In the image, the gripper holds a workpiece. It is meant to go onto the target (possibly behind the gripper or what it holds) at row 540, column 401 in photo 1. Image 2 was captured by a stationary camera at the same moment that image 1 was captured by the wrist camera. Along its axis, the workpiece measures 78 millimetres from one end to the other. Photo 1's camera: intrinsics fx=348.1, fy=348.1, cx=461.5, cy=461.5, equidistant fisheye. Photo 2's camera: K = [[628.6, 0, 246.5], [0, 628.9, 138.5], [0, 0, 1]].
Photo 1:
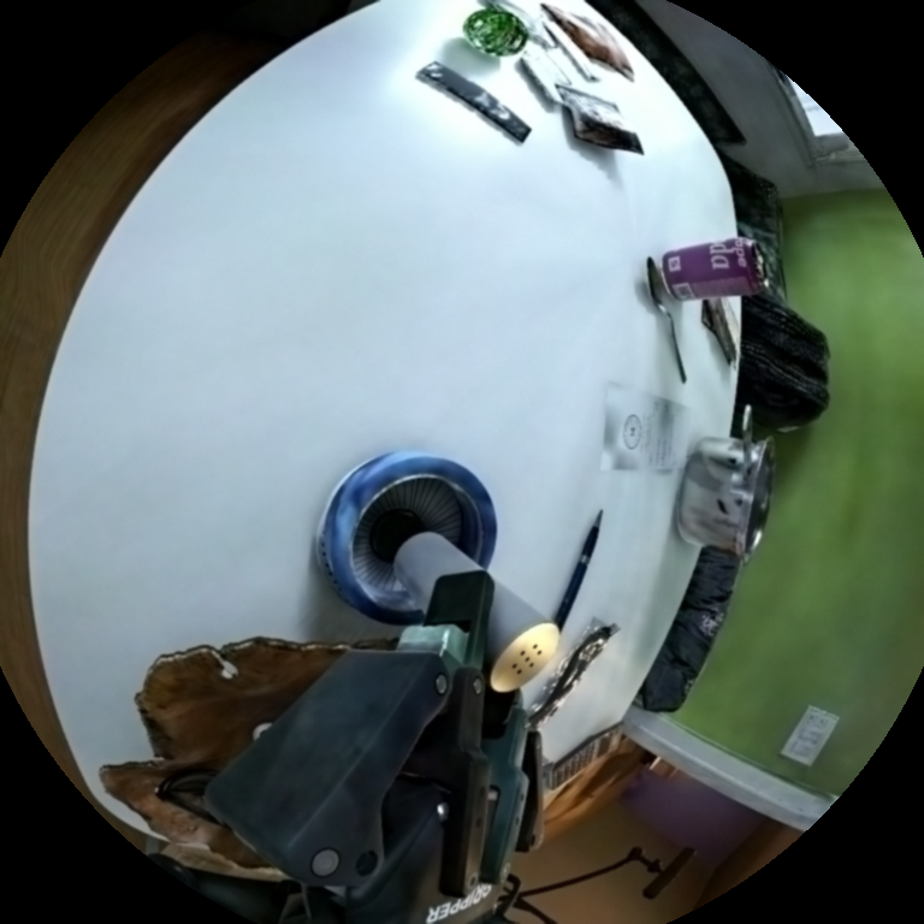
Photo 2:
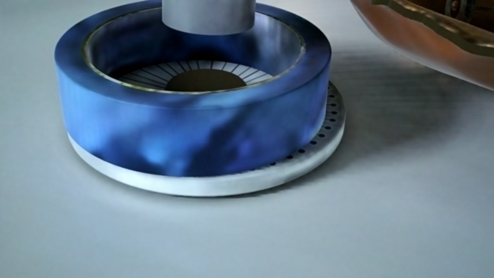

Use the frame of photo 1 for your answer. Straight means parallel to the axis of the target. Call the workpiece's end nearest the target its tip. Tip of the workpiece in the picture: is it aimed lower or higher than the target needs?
higher
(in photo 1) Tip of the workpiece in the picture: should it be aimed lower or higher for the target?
lower
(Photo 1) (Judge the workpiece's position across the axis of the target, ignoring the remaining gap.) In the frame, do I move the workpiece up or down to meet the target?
up
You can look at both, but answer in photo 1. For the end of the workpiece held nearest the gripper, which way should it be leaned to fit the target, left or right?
left
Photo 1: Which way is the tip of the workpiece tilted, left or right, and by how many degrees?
Left, 1.9 degrees
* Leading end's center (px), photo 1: (423, 561)
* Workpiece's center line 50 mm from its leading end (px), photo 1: (480, 616)
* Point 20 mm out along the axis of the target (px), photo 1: (416, 553)
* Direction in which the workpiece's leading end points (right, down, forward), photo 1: [-0.53, -0.22, 0.82]
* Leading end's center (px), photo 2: (208, 20)
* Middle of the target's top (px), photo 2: (206, 85)
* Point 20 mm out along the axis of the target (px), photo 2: (205, 32)
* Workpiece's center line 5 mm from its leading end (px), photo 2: (208, 6)
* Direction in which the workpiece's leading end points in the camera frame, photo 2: [-0.06, 0.89, 0.45]
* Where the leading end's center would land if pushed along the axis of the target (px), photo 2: (209, 80)
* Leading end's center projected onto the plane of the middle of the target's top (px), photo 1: (406, 545)
